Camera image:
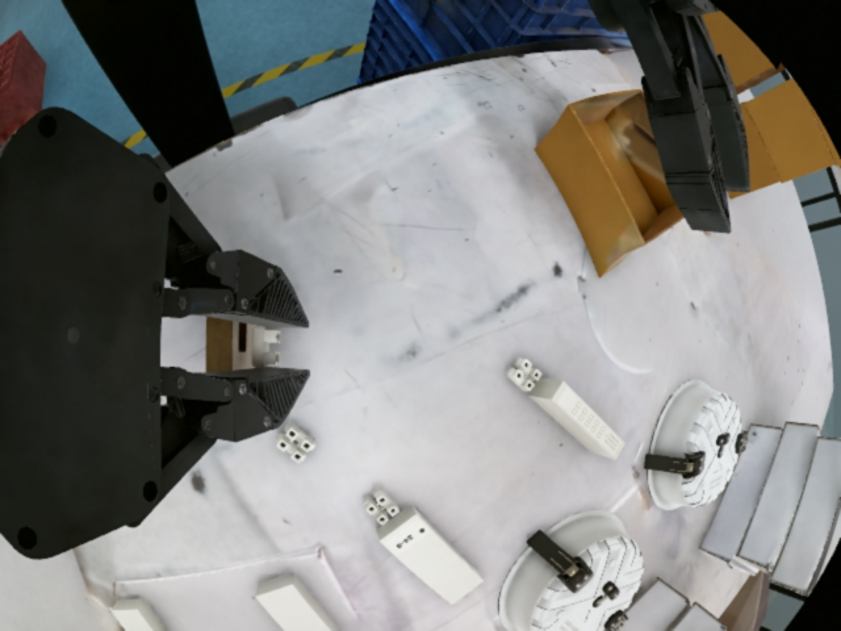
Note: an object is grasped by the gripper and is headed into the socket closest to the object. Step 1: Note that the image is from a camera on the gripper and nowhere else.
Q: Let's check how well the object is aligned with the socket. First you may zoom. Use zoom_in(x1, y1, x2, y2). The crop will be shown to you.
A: zoom_in(170, 260, 330, 420)
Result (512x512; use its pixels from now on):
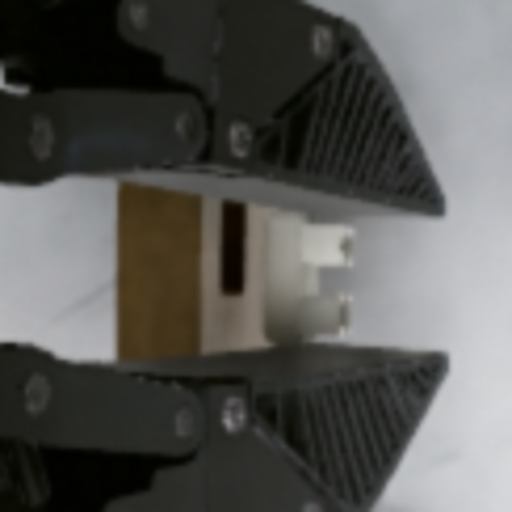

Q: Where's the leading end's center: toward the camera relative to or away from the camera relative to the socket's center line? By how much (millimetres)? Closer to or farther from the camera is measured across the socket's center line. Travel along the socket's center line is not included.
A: Hard to tell from this view: somewhere between 9.0 mm toward and 5.0 mm away. I'd look again from closer, or from another side.

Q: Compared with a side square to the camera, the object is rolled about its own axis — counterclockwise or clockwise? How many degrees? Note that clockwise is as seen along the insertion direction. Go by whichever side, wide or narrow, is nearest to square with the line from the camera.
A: 0°

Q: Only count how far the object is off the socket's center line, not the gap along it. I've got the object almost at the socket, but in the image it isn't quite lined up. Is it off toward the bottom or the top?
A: bottom

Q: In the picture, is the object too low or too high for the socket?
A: It's too low in the picture.

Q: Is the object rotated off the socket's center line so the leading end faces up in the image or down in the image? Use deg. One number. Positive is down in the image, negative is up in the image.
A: -1
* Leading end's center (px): [270, 278]
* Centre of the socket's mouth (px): [234, 222]
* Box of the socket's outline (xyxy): [219, 142, 248, 297]
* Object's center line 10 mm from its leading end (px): [325, 280]
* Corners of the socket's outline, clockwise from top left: [223, 142], [248, 155], [245, 295], [219, 297]
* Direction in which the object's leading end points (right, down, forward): [-0.97, -0.03, -0.25]
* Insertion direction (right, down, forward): [-0.97, -0.02, -0.26]
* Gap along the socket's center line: 6.2 mm
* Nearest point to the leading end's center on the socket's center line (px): [267, 223]
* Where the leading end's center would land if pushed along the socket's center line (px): [236, 277]
